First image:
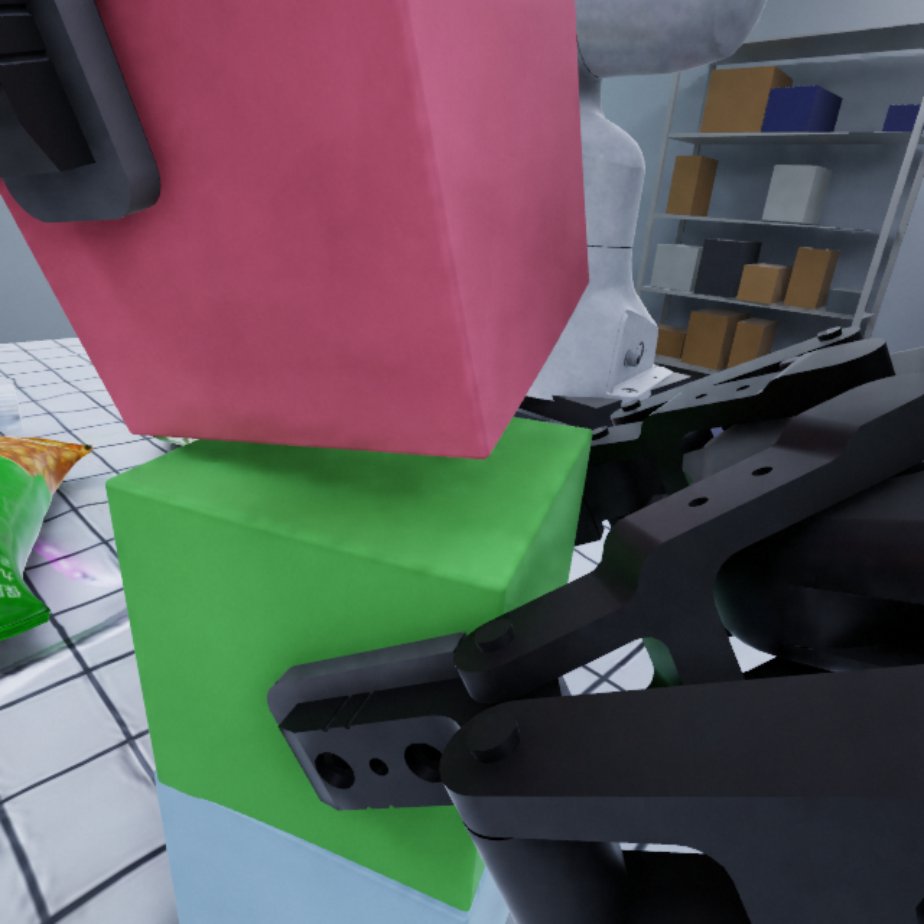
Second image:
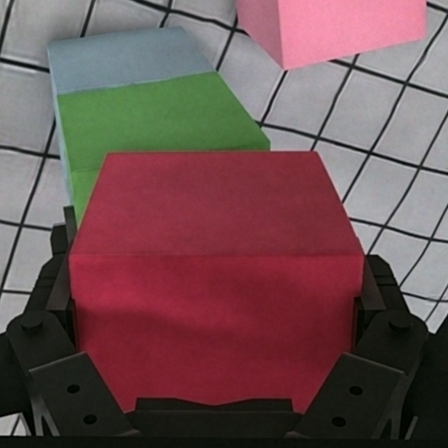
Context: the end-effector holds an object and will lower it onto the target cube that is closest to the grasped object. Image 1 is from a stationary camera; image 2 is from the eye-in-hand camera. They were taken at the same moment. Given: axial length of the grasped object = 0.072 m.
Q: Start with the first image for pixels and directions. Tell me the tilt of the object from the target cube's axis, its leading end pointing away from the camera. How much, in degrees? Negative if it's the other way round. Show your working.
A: If it were straight, the object would be seen about 77° from end-on
It's seen about 68° from end-on
Its rear end leans 77 - 68 = 9° toward the camera, so its leading end points away from the camera
Final answer: 9

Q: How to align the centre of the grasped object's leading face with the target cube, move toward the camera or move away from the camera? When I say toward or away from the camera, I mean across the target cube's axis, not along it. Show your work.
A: The first image: leading end at (383, 353), target cube at (389, 448)
The second image: leading end at (212, 245), target cube at (178, 236)
Let g be the gap along the axis, d the offset away from the first image's camera, and s the offset to the right in the first image
s ≈ -1.6 mm
In the first image it looks 19.1 mm out along the axis: 0.93 g + 0.37 d = 19.1
In the second image it looks 10.0 mm across the axis (right is positive): 0.98 d + 0.21 s = 10.0
Solving: g = 16.3 mm, d = 10.5 mm
Final answer: Toward

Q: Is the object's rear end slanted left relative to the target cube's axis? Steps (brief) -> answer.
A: Leading end at (383, 353)
50 mm back along its center line: (306, 64)
If it were straight, that would be at (389, 65)
The difference has a component of 80.7 px left
At about 6.18 px/mm, that's 80.7 / 6.18 = 13.1 mm
Its rear end leans asin(13.1 / 50) = 15° that way, so its leading end points right
Final answer: Yes

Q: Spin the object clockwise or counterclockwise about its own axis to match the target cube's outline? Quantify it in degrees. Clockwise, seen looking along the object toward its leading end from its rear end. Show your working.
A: Across its leading end, its midline runs from (249, 353) to (553, 353)
Matched to the target cube, that would run from (245, 356) to (555, 350)
So it's rolled about 2° clockwise
Final answer: Counterclockwise, 2°

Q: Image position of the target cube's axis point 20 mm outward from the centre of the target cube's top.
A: (392, 348)

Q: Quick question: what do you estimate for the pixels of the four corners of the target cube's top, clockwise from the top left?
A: (97, 478), (333, 380), (595, 426), (505, 588)

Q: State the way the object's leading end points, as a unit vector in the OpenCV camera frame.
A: [0.18, 0.82, 0.54]

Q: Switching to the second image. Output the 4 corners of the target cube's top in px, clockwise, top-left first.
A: (70, 171), (272, 140), (269, 291), (91, 325)

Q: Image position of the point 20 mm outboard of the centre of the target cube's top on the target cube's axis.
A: (191, 269)

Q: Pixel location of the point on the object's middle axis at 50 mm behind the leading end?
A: (212, 328)

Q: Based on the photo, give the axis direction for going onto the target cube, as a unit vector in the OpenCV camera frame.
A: [-0.22, -0.46, 0.86]

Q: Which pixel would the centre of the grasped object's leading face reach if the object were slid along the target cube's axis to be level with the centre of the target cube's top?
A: (200, 219)

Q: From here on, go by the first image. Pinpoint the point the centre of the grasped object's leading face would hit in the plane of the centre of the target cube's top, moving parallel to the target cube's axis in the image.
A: (382, 429)
